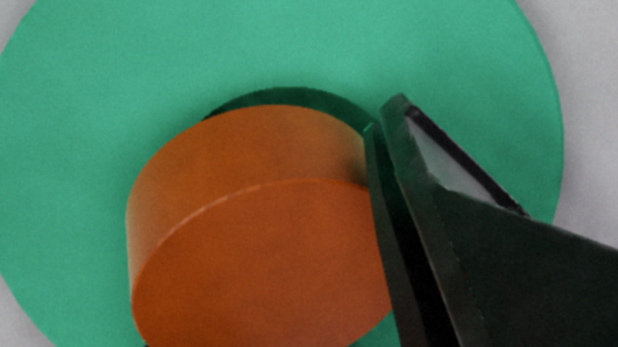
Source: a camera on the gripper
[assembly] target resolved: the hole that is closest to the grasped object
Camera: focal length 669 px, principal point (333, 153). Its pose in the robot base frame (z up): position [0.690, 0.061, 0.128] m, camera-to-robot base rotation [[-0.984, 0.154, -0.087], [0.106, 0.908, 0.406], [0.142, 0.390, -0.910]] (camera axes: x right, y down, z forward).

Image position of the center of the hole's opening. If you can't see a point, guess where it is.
(288, 202)
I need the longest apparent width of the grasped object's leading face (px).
259
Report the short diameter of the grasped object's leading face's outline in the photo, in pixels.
184
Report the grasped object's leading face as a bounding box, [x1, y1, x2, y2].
[125, 103, 379, 294]
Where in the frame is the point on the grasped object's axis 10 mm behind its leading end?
(273, 261)
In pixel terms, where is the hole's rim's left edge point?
(166, 219)
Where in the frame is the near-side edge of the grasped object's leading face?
(247, 105)
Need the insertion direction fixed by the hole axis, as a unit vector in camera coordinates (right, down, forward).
[-0.14, -0.39, 0.91]
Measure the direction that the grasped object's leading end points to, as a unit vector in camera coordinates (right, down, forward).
[-0.27, -0.61, 0.74]
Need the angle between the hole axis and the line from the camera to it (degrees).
27.5
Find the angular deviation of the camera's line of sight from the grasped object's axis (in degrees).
44.4
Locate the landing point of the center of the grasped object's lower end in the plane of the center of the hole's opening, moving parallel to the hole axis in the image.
(256, 185)
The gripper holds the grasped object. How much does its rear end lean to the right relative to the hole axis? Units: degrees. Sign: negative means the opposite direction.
6.7
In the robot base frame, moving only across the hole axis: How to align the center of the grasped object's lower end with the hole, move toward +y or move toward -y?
+y
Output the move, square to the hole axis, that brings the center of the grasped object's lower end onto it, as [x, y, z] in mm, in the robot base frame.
[-4.4, 3.7, 0.0]
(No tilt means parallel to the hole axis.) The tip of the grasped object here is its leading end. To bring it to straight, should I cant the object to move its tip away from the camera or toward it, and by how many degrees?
Tip away from the camera, 16.5°
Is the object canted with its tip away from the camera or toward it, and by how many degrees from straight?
Tip toward the camera, 16.5°
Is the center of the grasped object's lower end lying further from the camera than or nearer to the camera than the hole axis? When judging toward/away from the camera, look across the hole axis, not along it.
Nearer
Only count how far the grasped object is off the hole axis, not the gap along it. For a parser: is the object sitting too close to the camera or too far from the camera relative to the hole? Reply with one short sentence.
It is too close to the camera.
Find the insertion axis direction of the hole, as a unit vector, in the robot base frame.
[0.00, 0.00, -1.00]
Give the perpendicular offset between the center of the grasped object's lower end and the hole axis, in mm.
6
